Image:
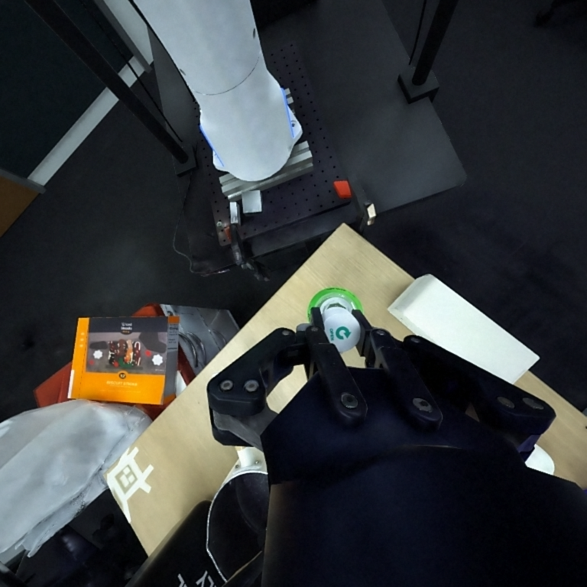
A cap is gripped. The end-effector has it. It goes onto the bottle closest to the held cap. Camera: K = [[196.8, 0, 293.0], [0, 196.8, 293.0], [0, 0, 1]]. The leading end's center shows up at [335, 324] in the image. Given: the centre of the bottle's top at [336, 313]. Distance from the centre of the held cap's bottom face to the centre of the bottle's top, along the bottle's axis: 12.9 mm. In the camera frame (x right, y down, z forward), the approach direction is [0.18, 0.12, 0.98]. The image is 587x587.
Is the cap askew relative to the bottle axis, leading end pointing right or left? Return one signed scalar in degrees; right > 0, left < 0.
-8.1
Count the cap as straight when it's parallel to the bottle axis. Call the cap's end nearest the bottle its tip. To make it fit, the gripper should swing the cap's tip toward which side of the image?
Right
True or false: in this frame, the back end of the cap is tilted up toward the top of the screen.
False
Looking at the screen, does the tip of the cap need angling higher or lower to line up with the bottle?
Lower
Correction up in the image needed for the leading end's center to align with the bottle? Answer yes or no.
Yes
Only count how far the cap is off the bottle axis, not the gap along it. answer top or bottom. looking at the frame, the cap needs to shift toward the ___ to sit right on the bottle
top
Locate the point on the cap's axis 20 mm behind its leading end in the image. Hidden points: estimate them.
[340, 332]
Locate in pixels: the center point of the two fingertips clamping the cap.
[334, 318]
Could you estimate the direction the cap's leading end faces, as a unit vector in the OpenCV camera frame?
[0.03, -0.15, 0.99]
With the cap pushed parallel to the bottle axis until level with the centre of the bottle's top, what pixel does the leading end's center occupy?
[335, 323]
